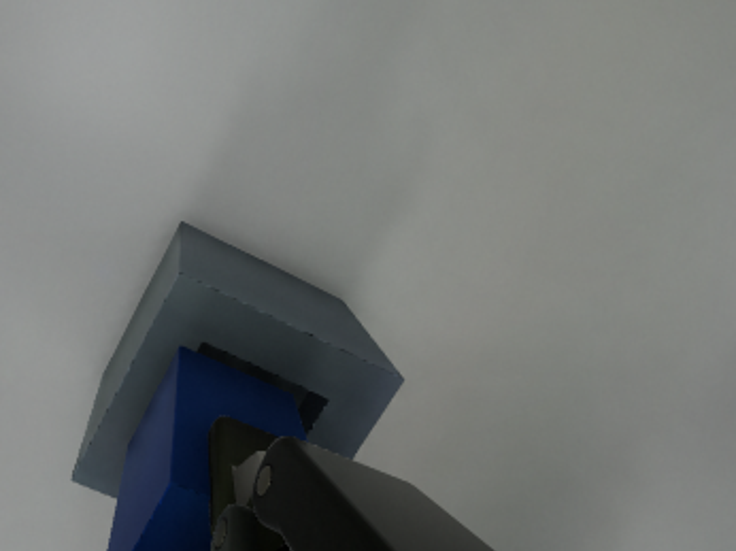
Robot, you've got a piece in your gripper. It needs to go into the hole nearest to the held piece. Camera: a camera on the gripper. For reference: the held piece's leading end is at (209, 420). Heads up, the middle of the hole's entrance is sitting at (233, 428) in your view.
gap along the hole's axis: 1 mm
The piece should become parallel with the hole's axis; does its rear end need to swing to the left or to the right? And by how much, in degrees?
right, 1°
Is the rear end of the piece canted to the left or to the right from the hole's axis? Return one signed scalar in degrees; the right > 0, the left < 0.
-1
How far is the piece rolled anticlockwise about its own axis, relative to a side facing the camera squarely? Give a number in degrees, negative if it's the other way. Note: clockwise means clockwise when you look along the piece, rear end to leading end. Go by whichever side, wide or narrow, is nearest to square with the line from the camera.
-28
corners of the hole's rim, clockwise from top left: (202, 341), (329, 399), (261, 508), (138, 457)
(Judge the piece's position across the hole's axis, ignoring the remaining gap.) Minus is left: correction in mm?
8 mm
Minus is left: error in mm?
-8 mm
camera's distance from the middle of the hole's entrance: 20.9 cm
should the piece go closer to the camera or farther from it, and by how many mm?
farther from the camera, 5 mm
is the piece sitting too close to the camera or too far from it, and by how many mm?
too close to the camera, 5 mm
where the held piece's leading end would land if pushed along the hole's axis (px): (209, 419)
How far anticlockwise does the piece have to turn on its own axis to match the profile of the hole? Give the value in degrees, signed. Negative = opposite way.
-1
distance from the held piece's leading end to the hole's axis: 10 mm
